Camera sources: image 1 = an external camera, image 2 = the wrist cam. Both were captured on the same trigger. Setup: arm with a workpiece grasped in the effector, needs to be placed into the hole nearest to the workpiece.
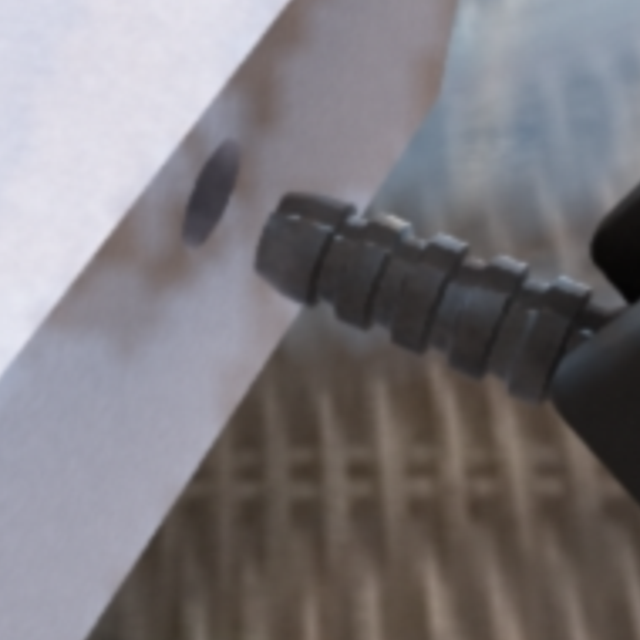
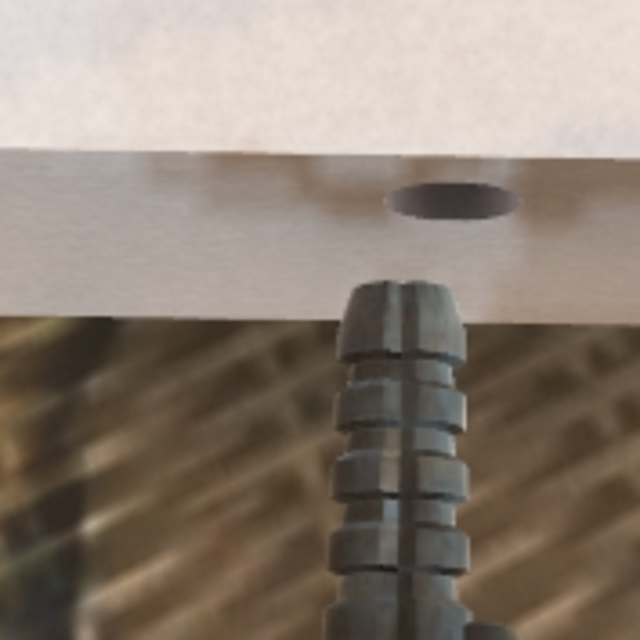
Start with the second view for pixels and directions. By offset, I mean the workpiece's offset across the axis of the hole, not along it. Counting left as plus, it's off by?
3.6 mm
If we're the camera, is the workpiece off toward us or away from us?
toward us
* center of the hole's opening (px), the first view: (212, 194)
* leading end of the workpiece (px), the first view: (271, 232)
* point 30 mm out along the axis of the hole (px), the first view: (562, 335)
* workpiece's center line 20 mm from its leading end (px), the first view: (516, 329)
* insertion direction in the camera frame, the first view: [-0.84, -0.39, 0.38]
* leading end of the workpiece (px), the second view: (402, 288)
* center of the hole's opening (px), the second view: (453, 202)
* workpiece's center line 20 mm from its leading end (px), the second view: (397, 587)
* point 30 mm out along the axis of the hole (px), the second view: (449, 635)
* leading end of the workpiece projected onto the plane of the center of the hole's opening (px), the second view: (404, 190)
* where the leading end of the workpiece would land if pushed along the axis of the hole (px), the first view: (191, 199)
